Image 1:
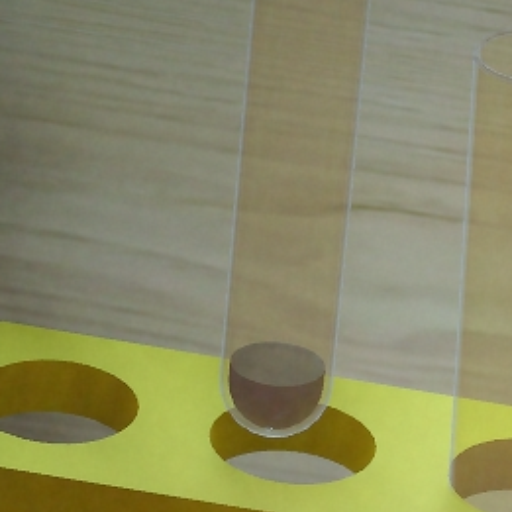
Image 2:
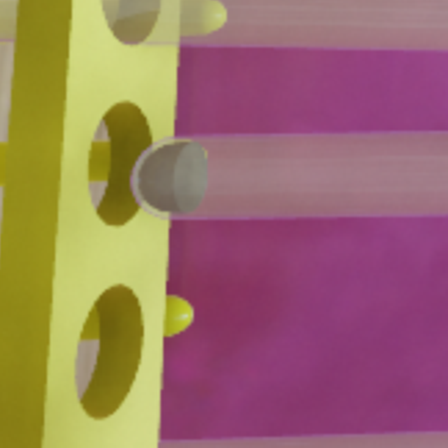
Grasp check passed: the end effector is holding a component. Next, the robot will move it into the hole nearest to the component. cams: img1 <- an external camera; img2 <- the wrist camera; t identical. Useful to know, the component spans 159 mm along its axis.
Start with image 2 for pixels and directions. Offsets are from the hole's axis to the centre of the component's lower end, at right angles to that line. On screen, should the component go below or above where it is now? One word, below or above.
above
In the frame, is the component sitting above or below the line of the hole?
Below
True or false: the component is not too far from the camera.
False
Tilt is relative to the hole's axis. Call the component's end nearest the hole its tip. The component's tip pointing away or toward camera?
away
